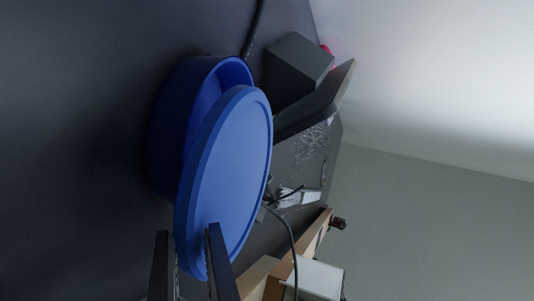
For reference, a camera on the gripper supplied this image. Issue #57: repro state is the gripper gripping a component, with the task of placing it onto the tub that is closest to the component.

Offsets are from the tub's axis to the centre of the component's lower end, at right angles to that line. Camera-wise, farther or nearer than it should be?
Nearer
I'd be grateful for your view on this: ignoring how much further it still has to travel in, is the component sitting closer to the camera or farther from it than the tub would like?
closer
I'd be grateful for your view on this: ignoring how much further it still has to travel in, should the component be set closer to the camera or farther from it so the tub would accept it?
farther
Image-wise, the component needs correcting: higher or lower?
Higher
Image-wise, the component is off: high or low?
Low
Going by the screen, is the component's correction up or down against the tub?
The correction is up on the screen.
